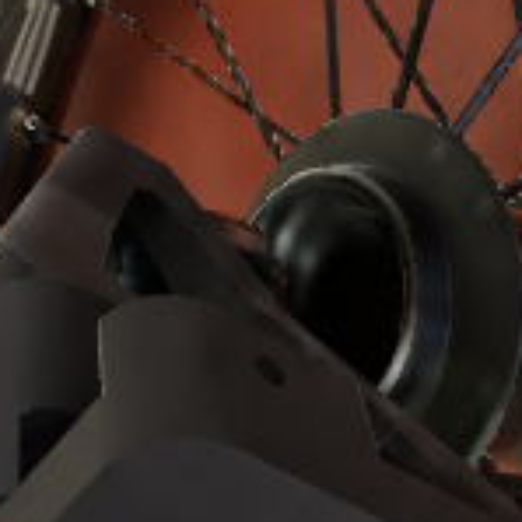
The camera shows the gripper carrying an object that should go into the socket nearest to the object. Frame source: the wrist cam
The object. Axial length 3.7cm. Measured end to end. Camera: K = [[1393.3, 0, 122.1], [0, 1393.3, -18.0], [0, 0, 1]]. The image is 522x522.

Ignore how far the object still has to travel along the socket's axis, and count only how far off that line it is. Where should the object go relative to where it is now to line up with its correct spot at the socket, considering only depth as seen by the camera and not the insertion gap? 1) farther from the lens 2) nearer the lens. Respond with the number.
2
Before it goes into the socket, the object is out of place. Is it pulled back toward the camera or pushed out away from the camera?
Pushed out
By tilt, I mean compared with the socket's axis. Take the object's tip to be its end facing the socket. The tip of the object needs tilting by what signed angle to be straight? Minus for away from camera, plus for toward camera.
+6°
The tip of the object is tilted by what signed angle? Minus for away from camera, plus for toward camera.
-6°
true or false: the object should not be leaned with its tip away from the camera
true
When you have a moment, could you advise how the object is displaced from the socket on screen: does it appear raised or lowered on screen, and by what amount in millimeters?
Lowered, 1.8 mm
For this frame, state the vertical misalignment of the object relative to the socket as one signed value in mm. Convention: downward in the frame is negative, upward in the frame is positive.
-1.8 mm
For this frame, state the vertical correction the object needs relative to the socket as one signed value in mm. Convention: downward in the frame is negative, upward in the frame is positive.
+1.8 mm
